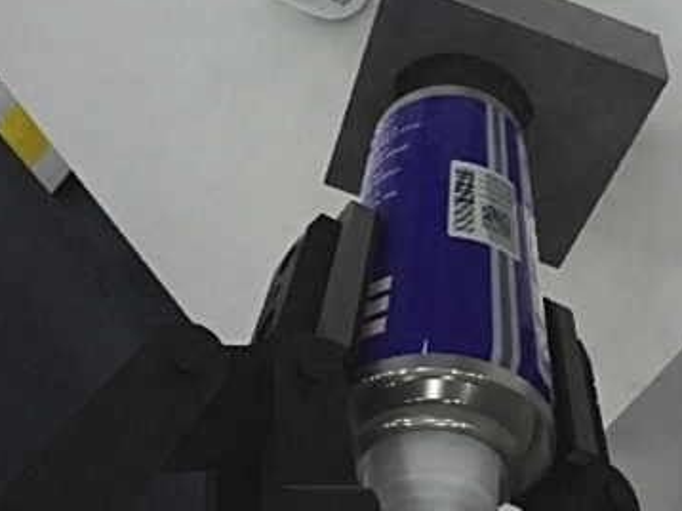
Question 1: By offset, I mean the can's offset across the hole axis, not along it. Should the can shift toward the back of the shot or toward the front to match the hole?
Toward the back

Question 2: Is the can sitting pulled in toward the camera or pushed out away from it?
Pulled in toward the camera, 2.2 mm.

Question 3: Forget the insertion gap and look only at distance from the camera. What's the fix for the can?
Move it away from the camera.

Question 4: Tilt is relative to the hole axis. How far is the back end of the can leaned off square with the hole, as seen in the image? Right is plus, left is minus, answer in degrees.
7.5°

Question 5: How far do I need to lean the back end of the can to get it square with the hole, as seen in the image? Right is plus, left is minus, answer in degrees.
-7.5°
